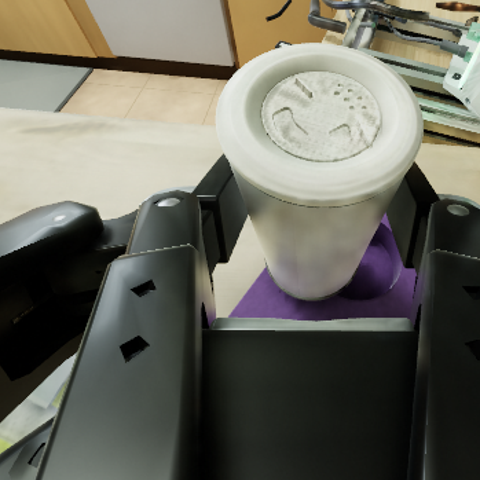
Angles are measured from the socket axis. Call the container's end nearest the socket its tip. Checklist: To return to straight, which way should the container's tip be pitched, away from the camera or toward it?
The tip should be pitched 7° toward the camera.
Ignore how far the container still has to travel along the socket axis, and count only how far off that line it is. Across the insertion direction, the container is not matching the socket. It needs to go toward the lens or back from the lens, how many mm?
Back from the lens, 7 mm.
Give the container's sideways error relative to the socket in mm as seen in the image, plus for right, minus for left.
-23 mm
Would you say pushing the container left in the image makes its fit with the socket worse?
Yes
